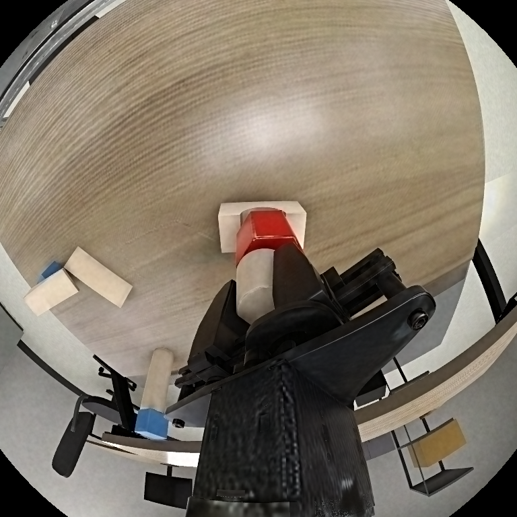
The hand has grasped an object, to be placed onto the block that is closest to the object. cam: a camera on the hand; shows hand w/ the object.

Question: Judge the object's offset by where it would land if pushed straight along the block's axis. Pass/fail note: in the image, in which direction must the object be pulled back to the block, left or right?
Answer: Right

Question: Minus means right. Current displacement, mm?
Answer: 6 mm

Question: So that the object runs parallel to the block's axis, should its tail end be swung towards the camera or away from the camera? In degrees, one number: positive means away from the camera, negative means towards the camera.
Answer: 0

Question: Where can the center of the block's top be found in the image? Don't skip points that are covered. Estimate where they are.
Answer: (273,266)

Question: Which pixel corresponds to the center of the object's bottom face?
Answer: (263,271)

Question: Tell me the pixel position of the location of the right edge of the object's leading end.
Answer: (289,265)

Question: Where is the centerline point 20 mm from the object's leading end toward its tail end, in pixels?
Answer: (267,295)

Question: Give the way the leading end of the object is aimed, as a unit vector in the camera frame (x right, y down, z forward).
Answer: [-0.07, -0.52, 0.85]

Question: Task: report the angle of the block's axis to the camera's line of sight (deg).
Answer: 35

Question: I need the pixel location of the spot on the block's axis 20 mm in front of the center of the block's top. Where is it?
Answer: (278,289)

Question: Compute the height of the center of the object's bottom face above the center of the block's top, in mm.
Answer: 3

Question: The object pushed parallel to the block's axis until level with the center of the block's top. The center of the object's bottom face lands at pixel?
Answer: (262,268)

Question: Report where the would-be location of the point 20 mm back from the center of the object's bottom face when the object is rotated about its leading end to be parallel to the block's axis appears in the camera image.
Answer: (267,295)
